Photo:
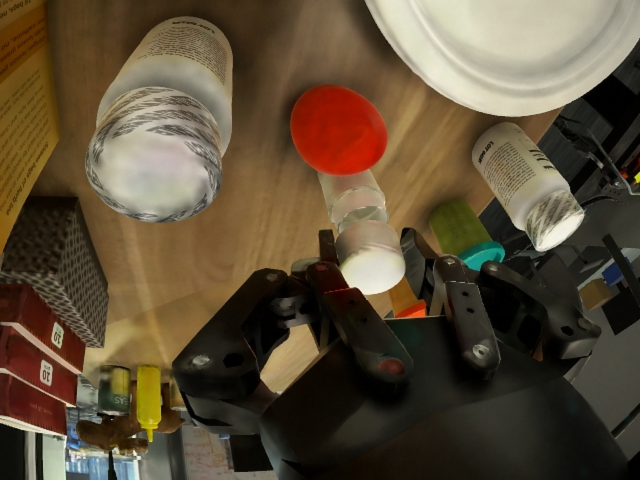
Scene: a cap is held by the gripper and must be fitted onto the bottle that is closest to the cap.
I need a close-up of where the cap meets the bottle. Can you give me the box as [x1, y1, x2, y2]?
[280, 150, 420, 290]
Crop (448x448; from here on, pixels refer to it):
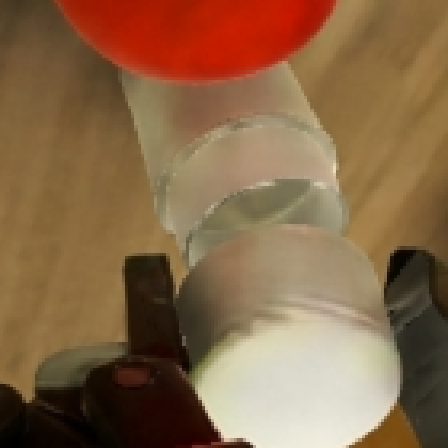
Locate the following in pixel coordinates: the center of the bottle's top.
(267,239)
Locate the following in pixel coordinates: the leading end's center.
(277,304)
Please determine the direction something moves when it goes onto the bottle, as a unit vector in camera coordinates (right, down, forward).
[-0.20, -0.79, 0.59]
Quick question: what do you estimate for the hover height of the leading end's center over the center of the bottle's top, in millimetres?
15.1 mm
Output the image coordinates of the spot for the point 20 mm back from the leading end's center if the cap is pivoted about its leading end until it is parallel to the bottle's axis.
(313,411)
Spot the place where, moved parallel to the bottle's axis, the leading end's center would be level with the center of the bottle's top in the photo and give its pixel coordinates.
(251,232)
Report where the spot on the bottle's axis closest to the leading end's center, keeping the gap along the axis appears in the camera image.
(292,310)
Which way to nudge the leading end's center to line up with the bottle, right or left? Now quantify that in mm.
Right, 2.1 mm
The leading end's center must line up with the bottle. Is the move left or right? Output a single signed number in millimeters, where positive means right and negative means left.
2.1
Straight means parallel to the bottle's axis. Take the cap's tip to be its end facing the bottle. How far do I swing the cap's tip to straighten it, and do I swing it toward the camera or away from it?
12°, toward the camera
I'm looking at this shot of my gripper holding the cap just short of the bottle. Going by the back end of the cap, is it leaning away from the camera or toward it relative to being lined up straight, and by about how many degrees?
Toward the camera, 12°
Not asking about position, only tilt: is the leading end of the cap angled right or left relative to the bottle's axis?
Right
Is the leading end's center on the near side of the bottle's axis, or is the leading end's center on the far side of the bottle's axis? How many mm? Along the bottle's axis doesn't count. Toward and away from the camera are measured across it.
Near side, 3.4 mm
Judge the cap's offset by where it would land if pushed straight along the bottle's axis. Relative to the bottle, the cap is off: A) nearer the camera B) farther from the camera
A
